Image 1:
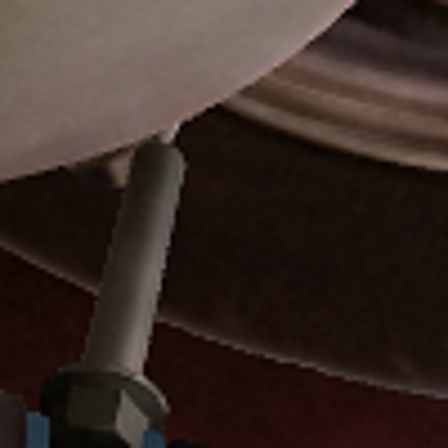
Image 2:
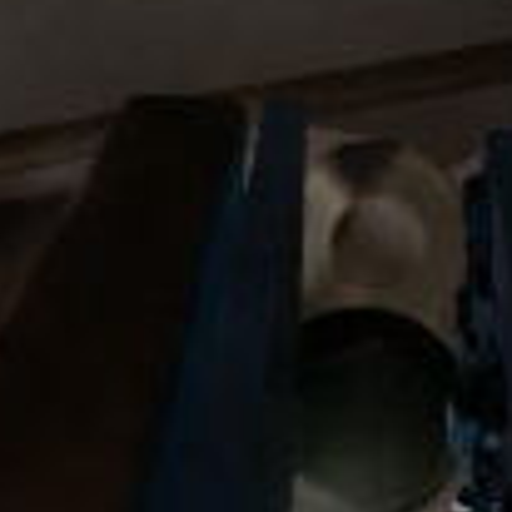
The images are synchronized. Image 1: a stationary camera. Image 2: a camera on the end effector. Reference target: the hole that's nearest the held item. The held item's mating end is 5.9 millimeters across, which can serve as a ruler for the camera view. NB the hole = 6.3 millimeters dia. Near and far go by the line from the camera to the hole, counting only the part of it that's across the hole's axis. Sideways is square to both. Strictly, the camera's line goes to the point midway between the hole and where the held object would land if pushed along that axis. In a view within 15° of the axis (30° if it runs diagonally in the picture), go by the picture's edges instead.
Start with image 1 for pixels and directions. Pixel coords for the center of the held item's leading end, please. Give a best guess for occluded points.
(159, 157)
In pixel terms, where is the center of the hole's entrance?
(102, 139)
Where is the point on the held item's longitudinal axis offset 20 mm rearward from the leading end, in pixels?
(129, 291)
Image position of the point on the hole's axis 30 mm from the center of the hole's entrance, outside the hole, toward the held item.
(18, 322)
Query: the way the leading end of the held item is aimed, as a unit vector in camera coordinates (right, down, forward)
[0.10, -0.58, 0.81]
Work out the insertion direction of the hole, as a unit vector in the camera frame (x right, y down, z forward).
[0.20, -0.53, 0.83]
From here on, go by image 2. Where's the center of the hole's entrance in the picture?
(376, 240)
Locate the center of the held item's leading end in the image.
(305, 338)
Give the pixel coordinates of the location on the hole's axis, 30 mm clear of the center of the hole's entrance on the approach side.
(492, 285)
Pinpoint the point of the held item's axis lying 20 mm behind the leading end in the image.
(334, 378)
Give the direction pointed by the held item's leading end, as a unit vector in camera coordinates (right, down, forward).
[-0.15, -0.10, 0.98]
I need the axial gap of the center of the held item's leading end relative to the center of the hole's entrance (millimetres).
5.9
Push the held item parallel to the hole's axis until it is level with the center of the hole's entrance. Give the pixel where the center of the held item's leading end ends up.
(290, 327)
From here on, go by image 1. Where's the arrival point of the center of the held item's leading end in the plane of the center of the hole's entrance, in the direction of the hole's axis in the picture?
(172, 125)
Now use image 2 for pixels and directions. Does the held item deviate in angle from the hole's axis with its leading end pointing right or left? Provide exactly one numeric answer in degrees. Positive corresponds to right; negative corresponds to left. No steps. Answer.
6
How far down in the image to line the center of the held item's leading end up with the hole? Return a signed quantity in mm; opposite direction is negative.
-6.4
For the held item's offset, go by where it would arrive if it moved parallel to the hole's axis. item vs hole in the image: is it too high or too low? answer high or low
low
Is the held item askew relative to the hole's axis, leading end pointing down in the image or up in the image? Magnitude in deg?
1° down
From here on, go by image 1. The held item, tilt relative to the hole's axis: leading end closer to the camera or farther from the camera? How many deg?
1° closer
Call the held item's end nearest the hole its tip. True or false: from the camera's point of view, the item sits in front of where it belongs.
True
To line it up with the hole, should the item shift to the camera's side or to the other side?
the other side
